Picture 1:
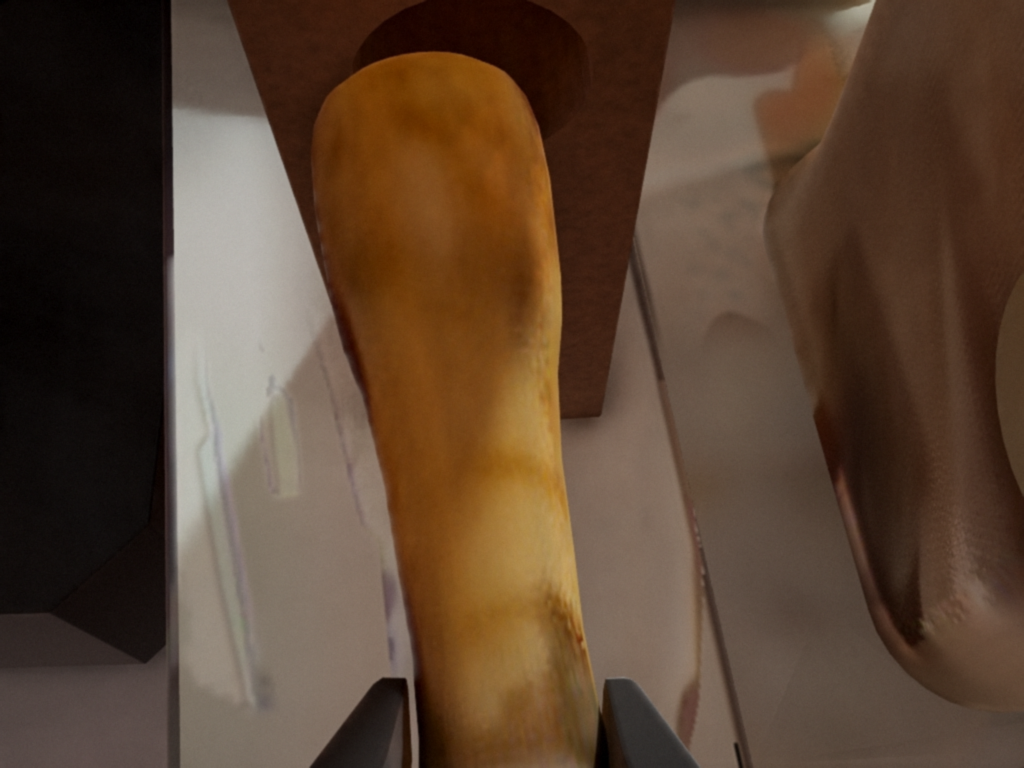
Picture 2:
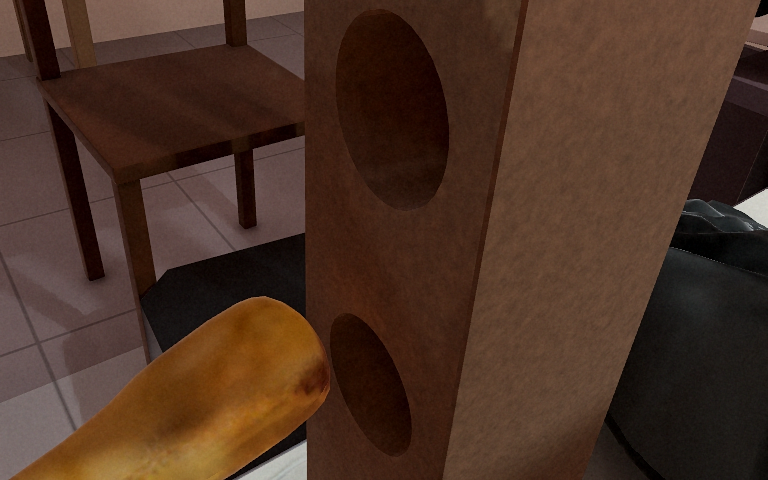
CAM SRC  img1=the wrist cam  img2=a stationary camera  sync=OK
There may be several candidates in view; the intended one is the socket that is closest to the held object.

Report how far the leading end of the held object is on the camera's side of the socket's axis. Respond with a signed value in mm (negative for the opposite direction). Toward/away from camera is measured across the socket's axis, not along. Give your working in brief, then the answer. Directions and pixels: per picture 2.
Picture 2: leading end at [310, 333], socket at [367, 384]
Picture 1: leading end at [416, 75], socket at [472, 84]
Let g be the gap along the axis, d the offset away from picture 2's camera, and s the offset downward in picture 2
s ≈ -13.4 mm
In picture 2 it looks 6.2 mm out along the axis: 0.92 g + 0.39 d + 0.02 s = 6.2
In picture 1 it looks -6.1 mm across the axis (right is positive): -0.65 d + 0.76 s = -6.1
Solving: g = 9.7 mm, d = -6.3 mm
=> 6.3
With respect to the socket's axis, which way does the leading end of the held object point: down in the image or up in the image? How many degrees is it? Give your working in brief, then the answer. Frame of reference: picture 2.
Leading end at [310, 333]
30 mm back along its center line: [170, 432]
If it were straight, that would be at [152, 394]
The difference has a component of 41.6 px down in the image
At about 5.88 px/mm, that's 41.6 / 5.88 = 7.1 mm
Its rear end leans asin(7.1 / 30) = 14° that way, so its leading end points up in the image
=> 14 deg up
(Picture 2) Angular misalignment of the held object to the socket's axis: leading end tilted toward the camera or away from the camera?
toward
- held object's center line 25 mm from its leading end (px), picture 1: [447, 294]
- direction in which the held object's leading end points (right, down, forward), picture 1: [-0.15, -0.98, 0.14]
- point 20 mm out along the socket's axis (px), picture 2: [277, 424]
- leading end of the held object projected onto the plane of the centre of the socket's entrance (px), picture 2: [353, 316]
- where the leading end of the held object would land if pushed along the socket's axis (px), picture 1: [413, 8]
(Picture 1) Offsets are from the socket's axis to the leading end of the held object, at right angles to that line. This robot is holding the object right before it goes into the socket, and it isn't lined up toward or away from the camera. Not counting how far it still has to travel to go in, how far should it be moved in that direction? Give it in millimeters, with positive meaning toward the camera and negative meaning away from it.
-13.4 mm
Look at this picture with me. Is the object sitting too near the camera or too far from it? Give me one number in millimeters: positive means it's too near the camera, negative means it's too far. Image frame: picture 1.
+13.4 mm
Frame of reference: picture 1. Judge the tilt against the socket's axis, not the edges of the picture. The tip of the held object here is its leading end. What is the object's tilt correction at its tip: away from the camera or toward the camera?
The tip needs 16° away from the camera.
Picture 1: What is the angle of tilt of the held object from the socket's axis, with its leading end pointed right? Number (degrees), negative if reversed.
-5
